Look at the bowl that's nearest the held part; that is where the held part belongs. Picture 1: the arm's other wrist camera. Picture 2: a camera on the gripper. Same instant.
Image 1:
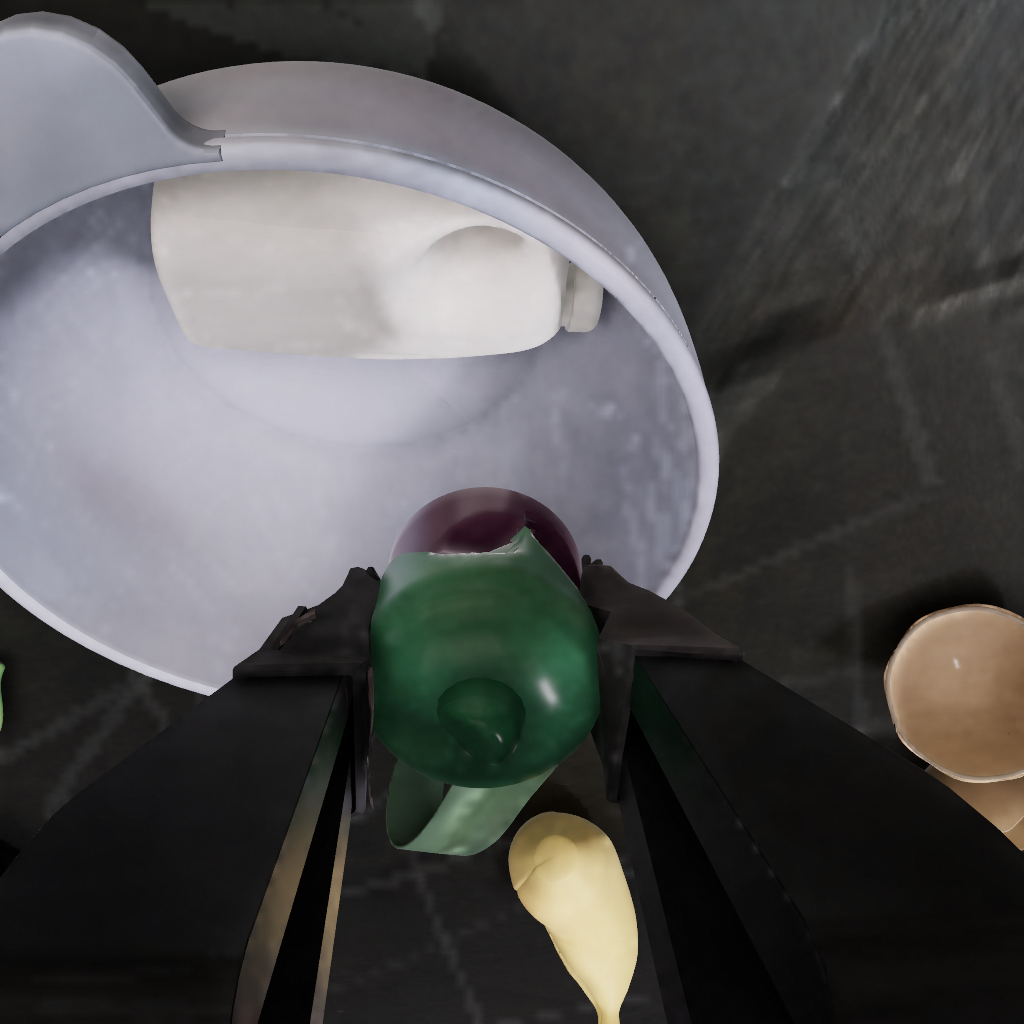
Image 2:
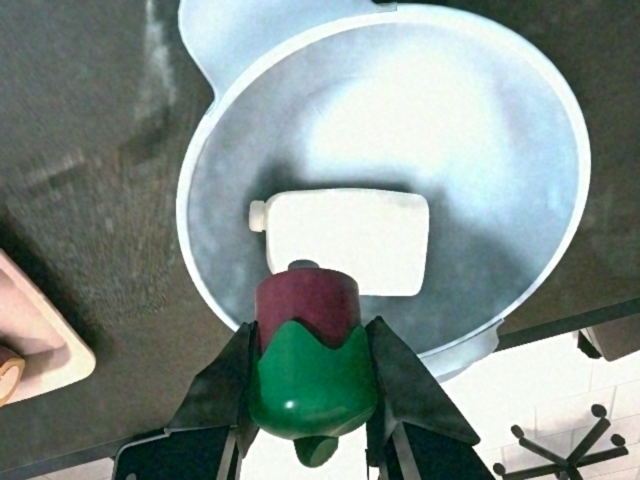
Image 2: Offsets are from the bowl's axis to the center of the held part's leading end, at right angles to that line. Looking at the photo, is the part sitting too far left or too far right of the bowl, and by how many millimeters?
Too far left, 24.7 mm
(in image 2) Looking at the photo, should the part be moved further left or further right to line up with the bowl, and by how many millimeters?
Further right, 24.7 mm
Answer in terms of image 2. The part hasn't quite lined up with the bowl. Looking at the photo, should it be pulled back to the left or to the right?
It should be pulled back to the right.
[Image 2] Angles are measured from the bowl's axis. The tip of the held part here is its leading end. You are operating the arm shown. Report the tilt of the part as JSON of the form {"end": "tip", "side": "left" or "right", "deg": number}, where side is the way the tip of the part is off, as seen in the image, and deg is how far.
{"end": "tip", "side": "right", "deg": 5}
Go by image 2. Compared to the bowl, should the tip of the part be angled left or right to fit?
Left.
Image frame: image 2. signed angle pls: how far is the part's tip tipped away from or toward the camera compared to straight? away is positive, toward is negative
-23°
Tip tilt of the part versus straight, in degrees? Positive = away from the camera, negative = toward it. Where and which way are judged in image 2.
-23°
